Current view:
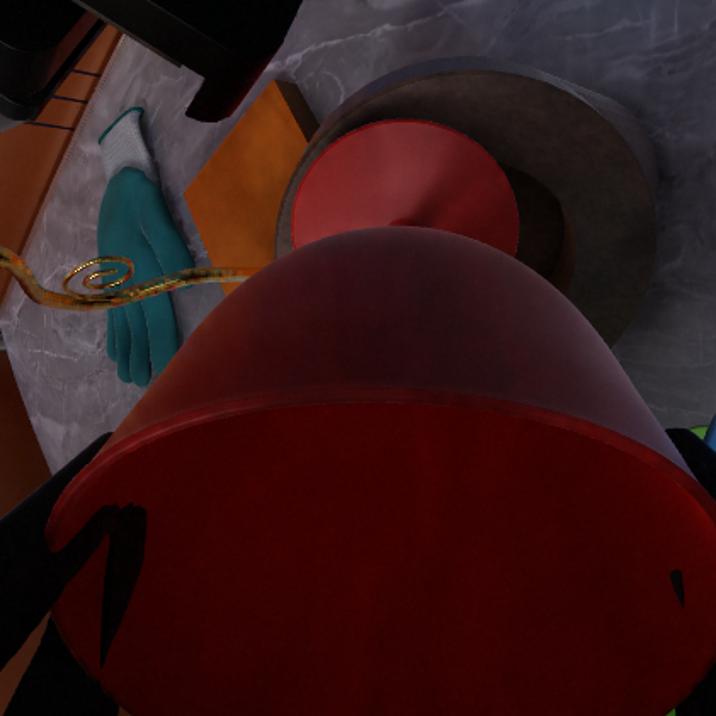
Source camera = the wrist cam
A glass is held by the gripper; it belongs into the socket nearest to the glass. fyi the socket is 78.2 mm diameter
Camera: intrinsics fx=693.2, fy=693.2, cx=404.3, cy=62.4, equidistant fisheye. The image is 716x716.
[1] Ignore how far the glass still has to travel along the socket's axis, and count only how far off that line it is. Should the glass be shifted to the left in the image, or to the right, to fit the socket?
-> It should be shifted to the right.
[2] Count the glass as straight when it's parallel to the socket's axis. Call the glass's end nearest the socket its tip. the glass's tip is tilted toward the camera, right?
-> no
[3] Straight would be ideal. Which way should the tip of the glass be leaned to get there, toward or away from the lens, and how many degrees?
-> Toward the lens, 5.2°
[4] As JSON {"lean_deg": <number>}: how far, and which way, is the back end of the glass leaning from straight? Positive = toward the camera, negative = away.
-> {"lean_deg": 5.2}
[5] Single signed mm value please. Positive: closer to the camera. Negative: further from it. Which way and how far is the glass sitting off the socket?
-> 21.7
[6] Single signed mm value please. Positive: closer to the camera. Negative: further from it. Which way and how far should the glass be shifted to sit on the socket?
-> -21.7
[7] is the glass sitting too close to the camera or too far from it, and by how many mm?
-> too close to the camera, 21.7 mm
